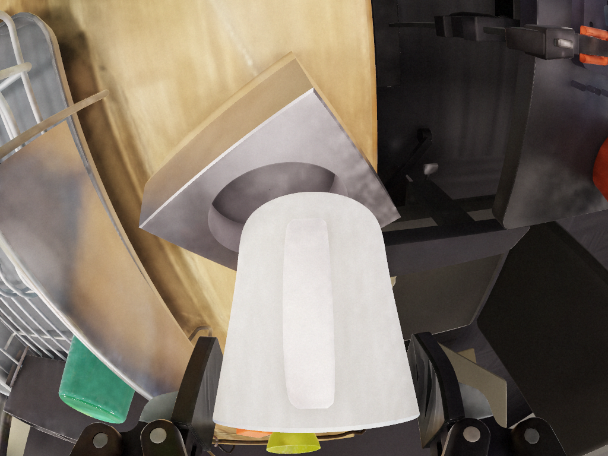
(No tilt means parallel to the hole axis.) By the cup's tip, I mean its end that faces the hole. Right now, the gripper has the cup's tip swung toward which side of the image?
Right

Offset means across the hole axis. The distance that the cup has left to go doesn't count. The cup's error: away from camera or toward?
Away from the camera.

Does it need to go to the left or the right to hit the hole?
left

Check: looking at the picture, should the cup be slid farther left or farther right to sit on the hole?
Farther left
